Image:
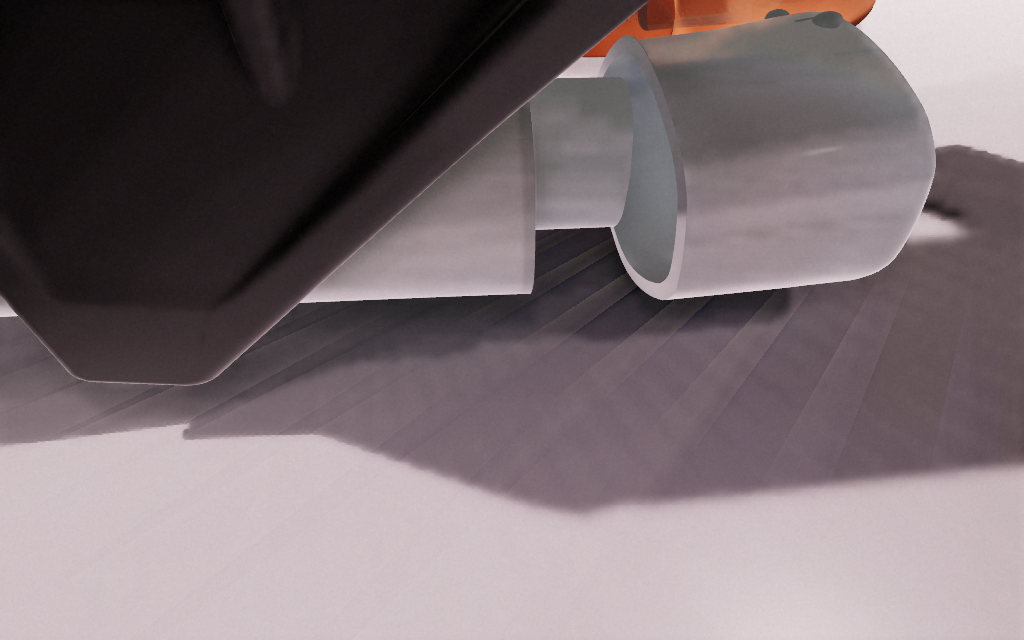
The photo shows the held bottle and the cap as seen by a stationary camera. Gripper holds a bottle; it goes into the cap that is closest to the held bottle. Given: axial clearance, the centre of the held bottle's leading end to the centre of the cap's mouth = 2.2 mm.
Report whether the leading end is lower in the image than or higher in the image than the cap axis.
Higher
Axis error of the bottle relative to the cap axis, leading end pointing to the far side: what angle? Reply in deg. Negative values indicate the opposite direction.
4
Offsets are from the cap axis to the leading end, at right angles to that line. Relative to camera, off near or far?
Near
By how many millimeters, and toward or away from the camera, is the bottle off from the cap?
1.8 mm toward the camera.
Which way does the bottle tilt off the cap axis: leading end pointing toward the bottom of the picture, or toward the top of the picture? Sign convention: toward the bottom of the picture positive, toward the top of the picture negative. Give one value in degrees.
5
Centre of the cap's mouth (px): (627, 167)
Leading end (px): (613, 155)
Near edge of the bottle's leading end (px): (636, 152)
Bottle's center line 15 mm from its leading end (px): (498, 160)
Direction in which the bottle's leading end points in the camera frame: [1.00, -0.05, 0.05]
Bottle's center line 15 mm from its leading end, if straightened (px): (498, 170)
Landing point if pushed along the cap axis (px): (630, 153)
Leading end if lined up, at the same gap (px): (610, 169)
